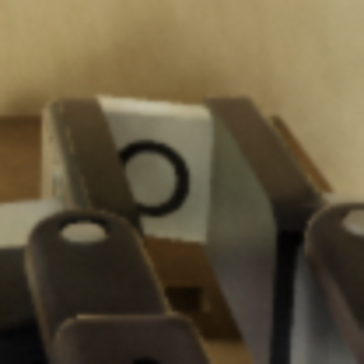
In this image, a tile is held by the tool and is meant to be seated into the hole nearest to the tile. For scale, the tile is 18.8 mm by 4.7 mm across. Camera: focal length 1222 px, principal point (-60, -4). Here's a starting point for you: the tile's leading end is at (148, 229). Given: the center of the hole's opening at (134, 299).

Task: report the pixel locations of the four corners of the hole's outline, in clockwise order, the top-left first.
(58, 287), (202, 286), (213, 311), (63, 312)
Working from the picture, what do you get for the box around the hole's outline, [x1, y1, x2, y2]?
[58, 286, 213, 312]
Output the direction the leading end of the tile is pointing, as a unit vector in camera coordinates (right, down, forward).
[0.01, 0.95, 0.30]
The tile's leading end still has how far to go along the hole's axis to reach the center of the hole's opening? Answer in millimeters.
8.6 mm
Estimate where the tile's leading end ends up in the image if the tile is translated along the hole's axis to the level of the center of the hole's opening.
(144, 283)
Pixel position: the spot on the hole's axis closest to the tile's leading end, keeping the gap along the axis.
(137, 244)
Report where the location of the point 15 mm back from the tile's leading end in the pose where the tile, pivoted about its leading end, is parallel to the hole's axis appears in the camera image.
(154, 132)
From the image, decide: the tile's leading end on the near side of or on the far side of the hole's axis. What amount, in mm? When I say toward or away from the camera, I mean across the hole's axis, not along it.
Far side, 4.6 mm
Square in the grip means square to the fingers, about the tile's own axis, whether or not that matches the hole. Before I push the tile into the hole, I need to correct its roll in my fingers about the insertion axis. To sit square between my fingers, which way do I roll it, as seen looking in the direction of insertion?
Counterclockwise
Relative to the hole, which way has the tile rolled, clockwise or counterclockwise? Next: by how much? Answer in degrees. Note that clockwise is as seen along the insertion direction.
Clockwise, 17°
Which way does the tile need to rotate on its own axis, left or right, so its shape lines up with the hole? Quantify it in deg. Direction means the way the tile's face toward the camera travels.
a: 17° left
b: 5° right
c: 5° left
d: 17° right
d
